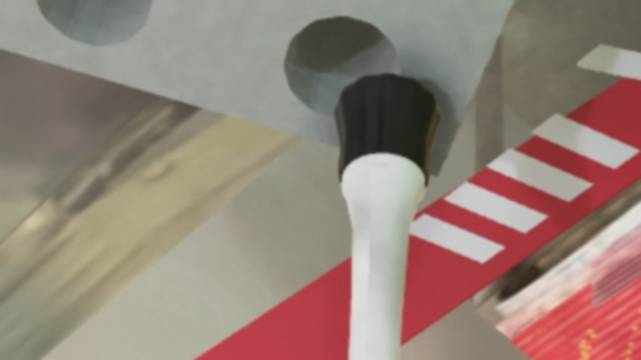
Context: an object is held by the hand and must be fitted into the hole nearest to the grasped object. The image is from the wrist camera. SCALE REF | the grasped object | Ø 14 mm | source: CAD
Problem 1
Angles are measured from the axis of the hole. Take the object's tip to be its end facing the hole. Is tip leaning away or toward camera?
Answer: toward

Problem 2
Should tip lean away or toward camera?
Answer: away

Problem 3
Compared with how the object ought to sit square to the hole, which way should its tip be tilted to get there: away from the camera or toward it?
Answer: Away from the camera

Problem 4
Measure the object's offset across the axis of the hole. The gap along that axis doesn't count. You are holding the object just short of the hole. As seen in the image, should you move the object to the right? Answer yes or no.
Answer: No

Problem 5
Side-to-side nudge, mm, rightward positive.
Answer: -6.6 mm

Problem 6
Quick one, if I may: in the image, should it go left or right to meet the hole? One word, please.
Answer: left

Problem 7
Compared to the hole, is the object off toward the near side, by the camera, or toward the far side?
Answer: Toward the far side, 3.4 mm.

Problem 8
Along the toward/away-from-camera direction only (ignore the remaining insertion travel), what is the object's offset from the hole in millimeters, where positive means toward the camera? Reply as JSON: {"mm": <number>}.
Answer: {"mm": -3.4}
